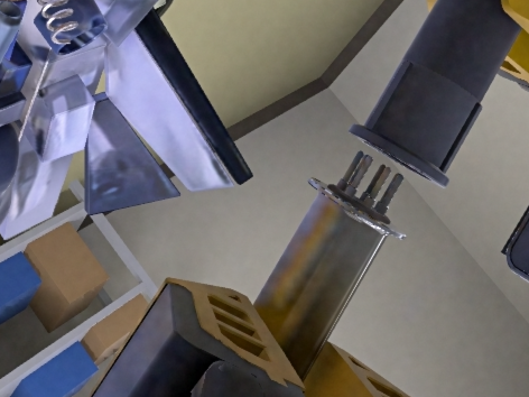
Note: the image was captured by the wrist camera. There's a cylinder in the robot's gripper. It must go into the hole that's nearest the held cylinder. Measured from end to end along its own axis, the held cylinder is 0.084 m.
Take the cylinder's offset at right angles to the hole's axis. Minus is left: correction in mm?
2.6 mm
